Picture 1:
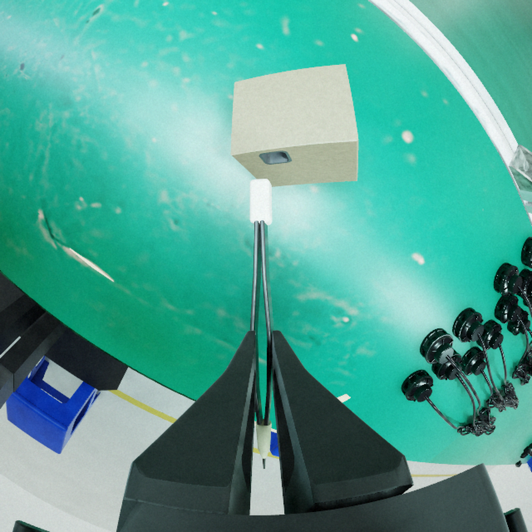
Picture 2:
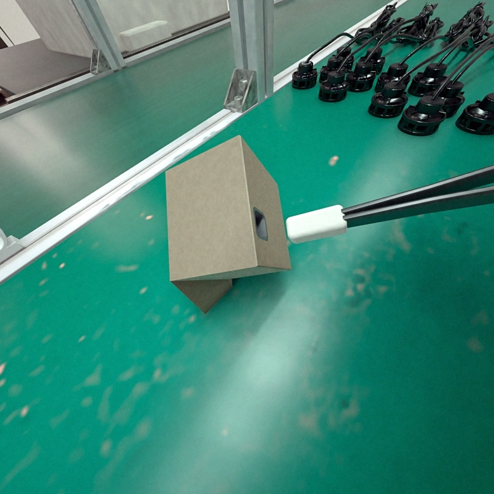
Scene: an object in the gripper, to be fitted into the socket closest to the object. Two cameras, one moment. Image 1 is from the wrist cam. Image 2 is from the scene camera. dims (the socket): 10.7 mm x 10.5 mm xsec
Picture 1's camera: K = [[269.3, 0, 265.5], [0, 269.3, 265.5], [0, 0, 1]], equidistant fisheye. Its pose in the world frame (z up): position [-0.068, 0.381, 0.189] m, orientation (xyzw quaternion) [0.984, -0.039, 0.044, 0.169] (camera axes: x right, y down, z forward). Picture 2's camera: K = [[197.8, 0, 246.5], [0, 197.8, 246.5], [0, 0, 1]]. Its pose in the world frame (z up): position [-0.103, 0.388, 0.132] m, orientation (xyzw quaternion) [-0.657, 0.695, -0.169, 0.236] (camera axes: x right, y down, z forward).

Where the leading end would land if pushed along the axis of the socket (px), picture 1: [260, 157]
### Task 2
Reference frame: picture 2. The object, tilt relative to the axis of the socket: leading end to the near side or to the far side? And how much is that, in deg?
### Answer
Near side, 1 degree
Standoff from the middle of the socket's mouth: 11.2 mm
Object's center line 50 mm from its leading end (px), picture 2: [473, 189]
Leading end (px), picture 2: [288, 231]
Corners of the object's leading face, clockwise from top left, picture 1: [249, 178], [268, 177], [272, 183], [253, 184]
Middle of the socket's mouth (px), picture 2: [261, 224]
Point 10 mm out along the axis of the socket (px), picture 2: [284, 218]
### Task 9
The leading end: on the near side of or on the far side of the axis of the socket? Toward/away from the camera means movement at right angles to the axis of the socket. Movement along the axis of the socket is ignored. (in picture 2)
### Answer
Near side
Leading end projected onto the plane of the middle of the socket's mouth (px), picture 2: [261, 238]
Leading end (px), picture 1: [260, 181]
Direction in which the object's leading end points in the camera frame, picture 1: [-0.01, -1.00, 0.02]
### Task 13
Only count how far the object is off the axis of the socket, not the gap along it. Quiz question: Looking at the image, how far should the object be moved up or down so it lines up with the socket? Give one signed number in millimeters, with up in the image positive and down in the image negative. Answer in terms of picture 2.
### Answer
+5.2 mm
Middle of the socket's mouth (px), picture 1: [275, 158]
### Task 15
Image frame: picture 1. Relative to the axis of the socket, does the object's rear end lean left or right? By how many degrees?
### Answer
0 degrees
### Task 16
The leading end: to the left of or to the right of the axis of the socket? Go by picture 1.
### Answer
Left
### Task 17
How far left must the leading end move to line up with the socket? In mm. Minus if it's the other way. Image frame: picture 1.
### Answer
-6.5
